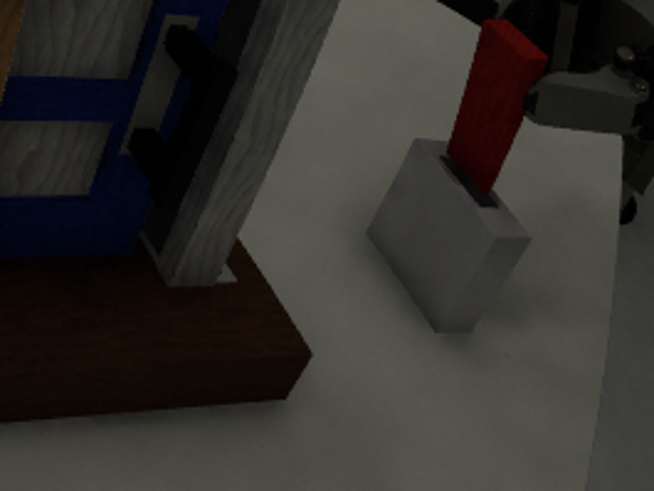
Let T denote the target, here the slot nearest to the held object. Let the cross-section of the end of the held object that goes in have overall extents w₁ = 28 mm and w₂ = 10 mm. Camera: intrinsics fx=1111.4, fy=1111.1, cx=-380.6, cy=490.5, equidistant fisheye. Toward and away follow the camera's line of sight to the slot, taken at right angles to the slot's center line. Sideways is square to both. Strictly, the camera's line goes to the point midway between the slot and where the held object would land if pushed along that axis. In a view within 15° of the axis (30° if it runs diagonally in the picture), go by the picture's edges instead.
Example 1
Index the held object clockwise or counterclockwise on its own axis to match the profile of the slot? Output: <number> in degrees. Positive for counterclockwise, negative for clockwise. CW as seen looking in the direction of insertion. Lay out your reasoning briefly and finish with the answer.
Across its leading end, its midline runs from [448, 152] to [486, 194]
Matched to the slot, that would run from [449, 152] to [486, 194]
So it's rolled about 1° counterclockwise
So: -1

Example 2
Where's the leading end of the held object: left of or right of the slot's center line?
Left

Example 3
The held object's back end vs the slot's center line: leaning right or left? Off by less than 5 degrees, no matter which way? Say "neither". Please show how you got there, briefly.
Leading end at [467, 173]
50 mm back along its center line: [503, 75]
If it were straight, that would be at [518, 78]
The difference has a component of 14.1 px left
At about 2.48 px/mm, that's 14.1 / 2.48 = 5.7 mm
Its back end leans asin(5.7 / 50) = 7° that way, so its leading end points right
So: Left
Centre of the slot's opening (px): [469, 181]
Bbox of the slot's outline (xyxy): [437, 155, 501, 208]
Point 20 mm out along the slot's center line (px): [489, 144]
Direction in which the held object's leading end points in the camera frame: [0.17, 0.58, 0.79]
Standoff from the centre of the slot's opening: 0.9 mm
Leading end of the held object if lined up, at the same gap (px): [470, 180]
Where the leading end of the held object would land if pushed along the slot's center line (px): [466, 174]
